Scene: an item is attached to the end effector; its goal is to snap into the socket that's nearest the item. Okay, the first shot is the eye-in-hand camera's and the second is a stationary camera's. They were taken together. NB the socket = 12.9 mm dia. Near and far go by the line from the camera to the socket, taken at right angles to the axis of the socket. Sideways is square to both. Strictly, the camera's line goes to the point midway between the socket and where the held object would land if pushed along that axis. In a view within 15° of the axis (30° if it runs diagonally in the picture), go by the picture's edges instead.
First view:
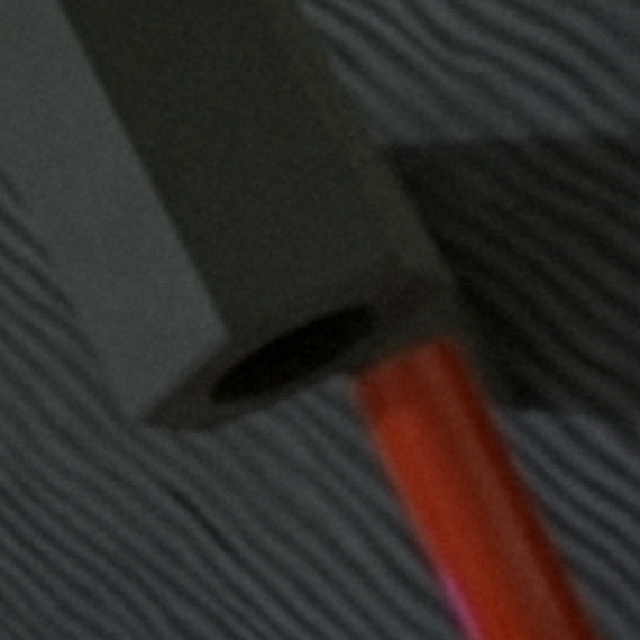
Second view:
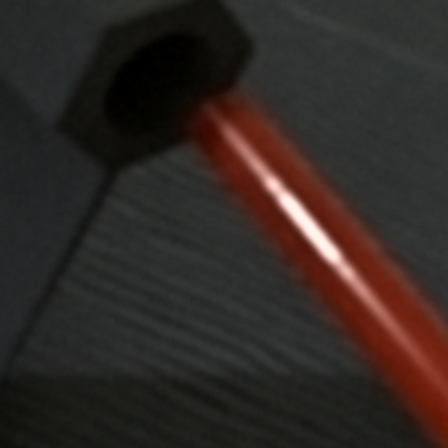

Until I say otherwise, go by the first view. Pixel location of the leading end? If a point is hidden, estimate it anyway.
[402, 363]

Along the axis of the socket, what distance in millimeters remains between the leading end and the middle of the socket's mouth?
3.8 mm

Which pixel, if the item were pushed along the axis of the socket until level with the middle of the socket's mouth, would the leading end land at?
[375, 312]

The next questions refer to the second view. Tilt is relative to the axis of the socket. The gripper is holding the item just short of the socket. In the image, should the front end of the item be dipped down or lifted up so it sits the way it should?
down

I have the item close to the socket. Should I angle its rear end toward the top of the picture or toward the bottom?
Top

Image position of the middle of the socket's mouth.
[162, 85]

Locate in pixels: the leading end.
[219, 119]

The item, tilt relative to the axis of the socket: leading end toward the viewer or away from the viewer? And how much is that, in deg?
1 degree away

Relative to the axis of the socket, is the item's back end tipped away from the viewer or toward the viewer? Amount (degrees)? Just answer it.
1 degree toward

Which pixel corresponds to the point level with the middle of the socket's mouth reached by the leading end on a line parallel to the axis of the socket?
[197, 98]

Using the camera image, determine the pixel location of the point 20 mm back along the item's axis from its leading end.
[329, 250]

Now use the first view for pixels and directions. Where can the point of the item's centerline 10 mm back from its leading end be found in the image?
[469, 503]

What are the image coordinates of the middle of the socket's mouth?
[297, 354]

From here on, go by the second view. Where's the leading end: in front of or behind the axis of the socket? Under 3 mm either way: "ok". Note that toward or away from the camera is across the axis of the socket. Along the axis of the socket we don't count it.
behind

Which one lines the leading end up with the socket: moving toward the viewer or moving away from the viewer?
toward

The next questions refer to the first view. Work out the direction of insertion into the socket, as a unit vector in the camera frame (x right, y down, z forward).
[-0.45, -0.86, 0.23]
